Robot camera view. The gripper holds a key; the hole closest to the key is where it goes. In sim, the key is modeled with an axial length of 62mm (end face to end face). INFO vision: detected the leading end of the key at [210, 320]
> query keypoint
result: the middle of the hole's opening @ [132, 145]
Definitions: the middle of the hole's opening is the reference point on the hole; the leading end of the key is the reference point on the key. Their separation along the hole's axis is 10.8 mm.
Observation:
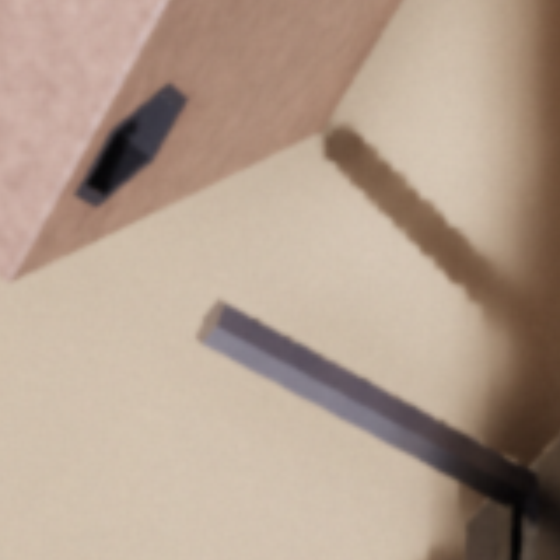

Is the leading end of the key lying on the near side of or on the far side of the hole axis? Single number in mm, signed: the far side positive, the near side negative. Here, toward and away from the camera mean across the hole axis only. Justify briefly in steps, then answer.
Leading end at [210, 320], hole at [132, 145]
Gap along the axis ≈ 10.8 mm
Pushed straight in, it lands at [112, 241]
Its miss has a component of 44.6 px to the far side
Scale that way ≈ 3.57 px/mm
Offset = 44.6 / 3.57 = 12.5 mm
Answer: 12.5
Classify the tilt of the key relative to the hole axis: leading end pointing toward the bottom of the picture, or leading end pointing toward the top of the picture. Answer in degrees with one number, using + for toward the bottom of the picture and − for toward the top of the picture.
9
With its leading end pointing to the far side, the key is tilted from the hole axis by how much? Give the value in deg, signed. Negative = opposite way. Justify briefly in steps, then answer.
If it were straight, the key would be seen about 77° from end-on
It's seen about 107° from end-on
Its rear end leans 107 - 77 = 30° to the far side, so its leading end points to the near side
Answer: -30
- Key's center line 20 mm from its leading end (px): [405, 427]
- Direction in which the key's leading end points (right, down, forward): [-0.80, -0.49, -0.34]
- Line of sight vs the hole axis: 73°
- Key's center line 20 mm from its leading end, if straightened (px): [397, 473]
